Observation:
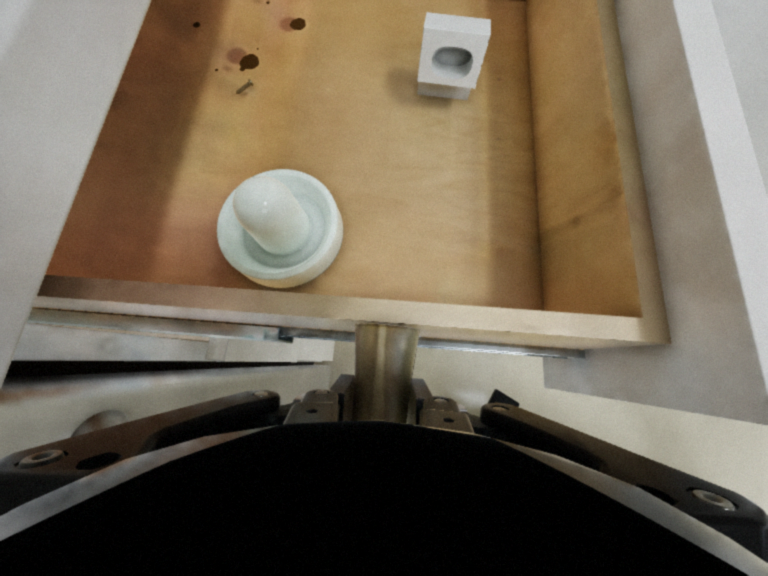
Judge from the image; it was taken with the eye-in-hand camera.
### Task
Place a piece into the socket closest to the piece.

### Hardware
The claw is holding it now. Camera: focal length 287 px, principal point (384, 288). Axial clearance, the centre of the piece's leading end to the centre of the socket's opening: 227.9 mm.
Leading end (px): (387, 326)
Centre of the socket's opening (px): (451, 63)
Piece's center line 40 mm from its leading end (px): (379, 411)
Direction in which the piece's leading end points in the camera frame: [0.10, -0.96, 0.25]
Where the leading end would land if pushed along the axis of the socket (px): (429, 80)
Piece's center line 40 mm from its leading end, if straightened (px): (373, 410)
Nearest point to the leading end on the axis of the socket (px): (423, 321)

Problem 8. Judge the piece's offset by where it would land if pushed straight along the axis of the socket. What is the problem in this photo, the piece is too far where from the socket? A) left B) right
A

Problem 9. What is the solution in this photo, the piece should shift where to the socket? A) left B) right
B

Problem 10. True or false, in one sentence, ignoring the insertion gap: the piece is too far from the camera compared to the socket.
True, it is too far from the camera.

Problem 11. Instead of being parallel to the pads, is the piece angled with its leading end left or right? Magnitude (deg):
Right, 2 deg

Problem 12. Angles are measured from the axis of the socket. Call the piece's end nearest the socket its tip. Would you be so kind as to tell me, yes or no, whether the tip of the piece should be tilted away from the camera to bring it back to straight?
Yes

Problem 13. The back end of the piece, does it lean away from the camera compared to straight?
Yes

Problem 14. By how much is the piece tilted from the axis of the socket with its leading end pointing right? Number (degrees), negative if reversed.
-4

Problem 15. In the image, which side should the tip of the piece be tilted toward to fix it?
Right
